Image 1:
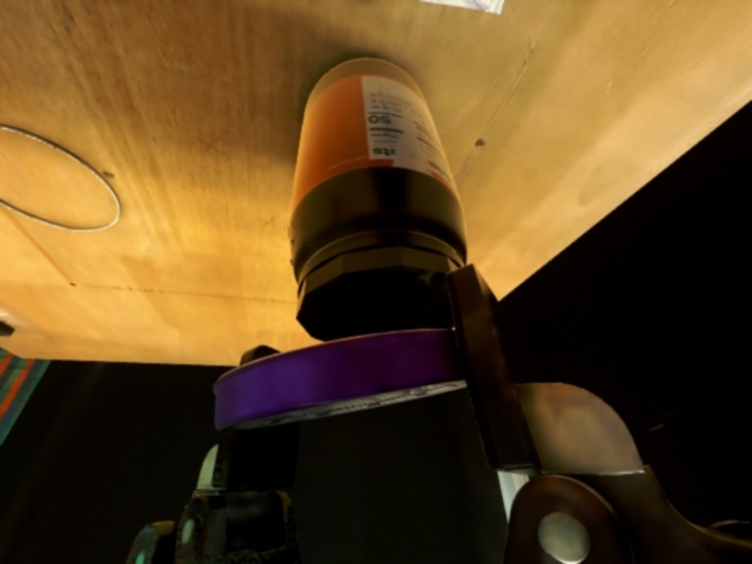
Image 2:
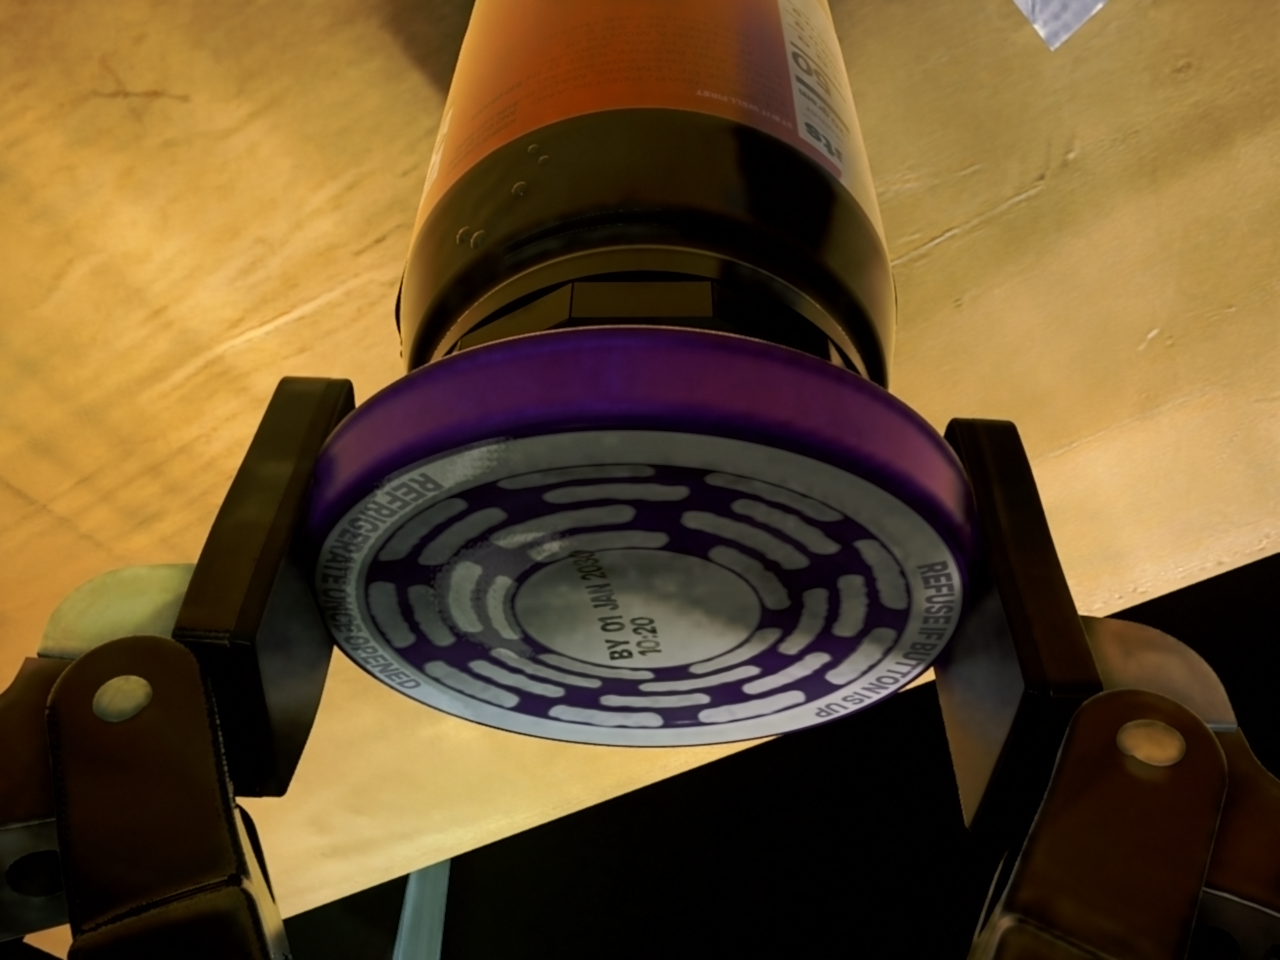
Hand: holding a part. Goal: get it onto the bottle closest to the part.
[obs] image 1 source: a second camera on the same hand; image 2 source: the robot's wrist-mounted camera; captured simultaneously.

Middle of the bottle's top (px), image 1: [385, 318]
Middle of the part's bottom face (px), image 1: [356, 368]
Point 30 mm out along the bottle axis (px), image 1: [394, 412]
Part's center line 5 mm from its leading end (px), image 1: [358, 388]
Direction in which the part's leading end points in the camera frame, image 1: [-0.18, -0.89, 0.42]
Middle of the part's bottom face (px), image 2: [639, 541]
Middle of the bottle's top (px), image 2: [646, 507]
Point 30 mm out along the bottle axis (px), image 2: [645, 707]
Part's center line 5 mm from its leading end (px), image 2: [638, 584]
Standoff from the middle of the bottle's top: 21 mm
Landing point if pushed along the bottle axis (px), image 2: [640, 410]
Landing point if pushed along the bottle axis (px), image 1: [353, 302]

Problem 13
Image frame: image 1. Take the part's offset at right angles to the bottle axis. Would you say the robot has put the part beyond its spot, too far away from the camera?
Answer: No

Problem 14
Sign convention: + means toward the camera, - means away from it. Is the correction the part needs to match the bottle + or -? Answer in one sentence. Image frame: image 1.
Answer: The correction is -.

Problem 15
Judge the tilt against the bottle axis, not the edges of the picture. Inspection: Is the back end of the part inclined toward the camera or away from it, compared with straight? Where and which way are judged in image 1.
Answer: The back end is inclined 10° away from the camera.

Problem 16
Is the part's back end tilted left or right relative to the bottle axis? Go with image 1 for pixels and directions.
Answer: Right

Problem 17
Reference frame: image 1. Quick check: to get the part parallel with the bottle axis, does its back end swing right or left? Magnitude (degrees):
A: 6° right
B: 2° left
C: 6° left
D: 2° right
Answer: C
